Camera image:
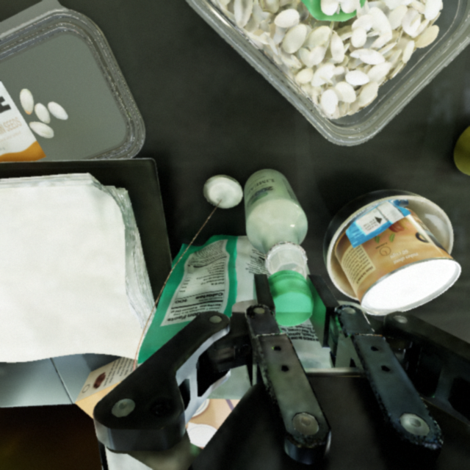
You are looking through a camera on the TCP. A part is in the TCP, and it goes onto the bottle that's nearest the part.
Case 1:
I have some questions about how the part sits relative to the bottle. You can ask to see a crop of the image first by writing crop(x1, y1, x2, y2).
crop(250, 240, 350, 340)
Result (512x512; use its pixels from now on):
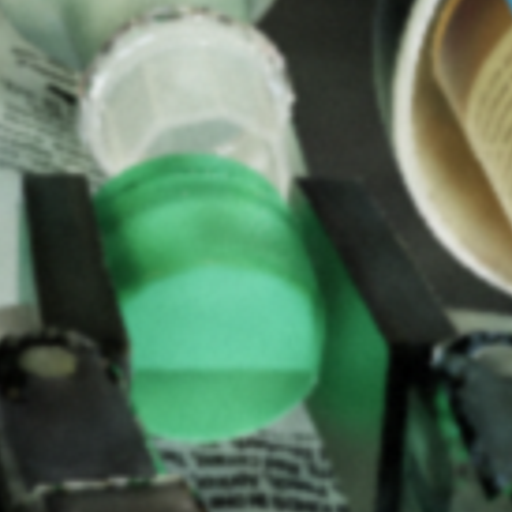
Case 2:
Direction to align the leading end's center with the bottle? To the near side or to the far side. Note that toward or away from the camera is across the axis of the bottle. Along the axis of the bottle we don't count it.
Near side
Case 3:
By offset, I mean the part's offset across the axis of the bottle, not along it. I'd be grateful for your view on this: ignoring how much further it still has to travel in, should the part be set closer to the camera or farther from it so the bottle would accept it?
closer
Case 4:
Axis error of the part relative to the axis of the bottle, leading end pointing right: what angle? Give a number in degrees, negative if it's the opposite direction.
-0.3
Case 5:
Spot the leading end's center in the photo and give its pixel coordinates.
(181, 244)
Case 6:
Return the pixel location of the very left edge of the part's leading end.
(73, 269)
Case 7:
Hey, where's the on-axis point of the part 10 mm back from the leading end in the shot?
(196, 303)
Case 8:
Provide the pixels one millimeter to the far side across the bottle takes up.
7.2
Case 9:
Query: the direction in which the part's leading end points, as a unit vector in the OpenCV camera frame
[-0.01, -0.47, 0.88]
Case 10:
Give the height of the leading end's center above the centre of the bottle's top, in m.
0.007
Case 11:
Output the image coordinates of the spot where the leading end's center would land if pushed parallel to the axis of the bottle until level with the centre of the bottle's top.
(173, 208)
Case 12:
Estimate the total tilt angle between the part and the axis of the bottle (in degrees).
1.5
